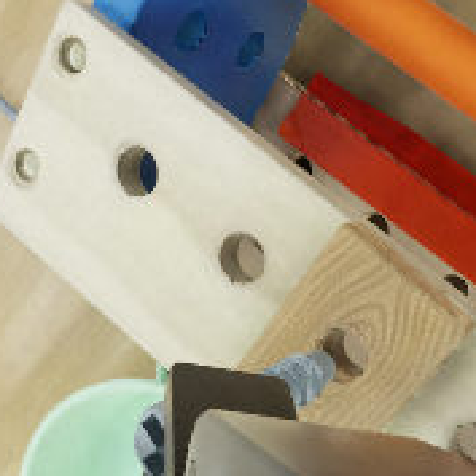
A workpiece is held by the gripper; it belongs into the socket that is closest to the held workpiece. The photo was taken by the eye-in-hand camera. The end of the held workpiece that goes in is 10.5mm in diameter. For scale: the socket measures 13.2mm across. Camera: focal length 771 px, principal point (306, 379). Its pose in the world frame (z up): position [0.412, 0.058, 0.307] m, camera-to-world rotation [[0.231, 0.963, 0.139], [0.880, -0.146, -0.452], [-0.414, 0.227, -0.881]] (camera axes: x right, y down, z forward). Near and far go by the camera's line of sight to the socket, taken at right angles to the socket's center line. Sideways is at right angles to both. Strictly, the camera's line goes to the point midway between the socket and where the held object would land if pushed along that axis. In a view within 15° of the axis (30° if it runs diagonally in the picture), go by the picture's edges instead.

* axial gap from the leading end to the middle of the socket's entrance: 15 mm
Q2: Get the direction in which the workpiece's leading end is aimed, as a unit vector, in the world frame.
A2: [-0.07, 0.16, -0.98]
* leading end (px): (321, 366)
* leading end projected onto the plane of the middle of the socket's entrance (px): (346, 353)
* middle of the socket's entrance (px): (340, 355)
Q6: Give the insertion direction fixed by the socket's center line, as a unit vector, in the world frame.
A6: [0.00, 0.00, -1.00]
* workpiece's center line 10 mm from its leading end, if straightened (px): (303, 375)
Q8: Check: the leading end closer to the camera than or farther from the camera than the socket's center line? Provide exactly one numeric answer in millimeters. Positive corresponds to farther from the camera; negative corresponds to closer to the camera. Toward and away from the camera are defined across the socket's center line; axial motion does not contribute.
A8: -2
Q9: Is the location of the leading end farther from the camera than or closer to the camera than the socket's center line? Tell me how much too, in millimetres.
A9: closer, 2 mm
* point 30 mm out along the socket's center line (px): (288, 383)
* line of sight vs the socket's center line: 25°
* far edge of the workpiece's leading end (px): (309, 372)
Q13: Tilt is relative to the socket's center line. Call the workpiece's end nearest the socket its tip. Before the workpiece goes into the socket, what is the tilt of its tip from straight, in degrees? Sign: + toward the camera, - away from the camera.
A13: +10°
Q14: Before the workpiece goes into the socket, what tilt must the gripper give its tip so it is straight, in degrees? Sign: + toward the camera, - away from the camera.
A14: -10°
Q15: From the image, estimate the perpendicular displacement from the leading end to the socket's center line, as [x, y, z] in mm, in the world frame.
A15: [0.4, -1.7, 0.0]
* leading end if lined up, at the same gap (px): (315, 369)
